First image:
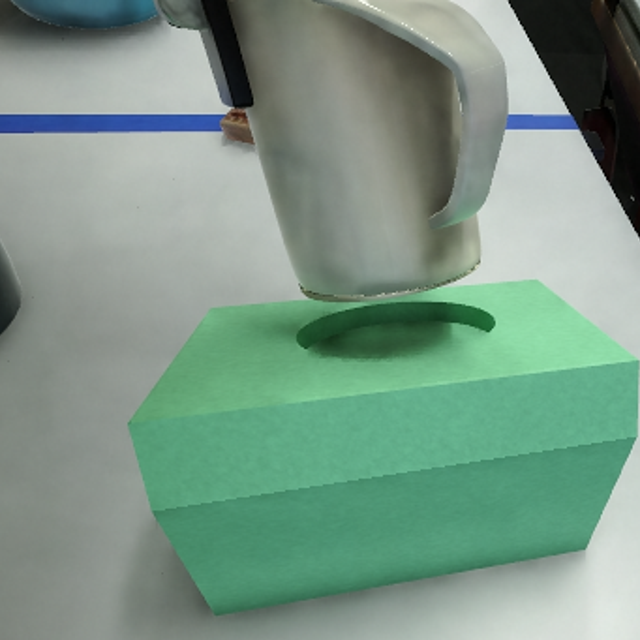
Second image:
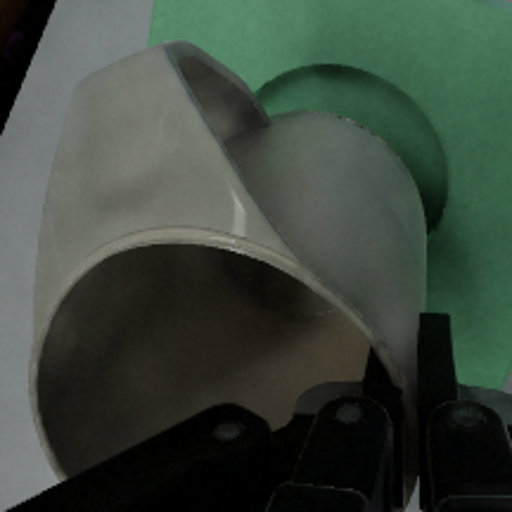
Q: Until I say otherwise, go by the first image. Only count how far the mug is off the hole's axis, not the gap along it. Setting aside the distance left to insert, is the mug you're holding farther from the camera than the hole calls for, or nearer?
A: Farther
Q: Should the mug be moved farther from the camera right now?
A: No
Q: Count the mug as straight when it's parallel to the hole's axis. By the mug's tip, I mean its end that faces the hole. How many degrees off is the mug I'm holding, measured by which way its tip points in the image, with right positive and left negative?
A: 6°
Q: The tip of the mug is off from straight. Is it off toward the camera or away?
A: away
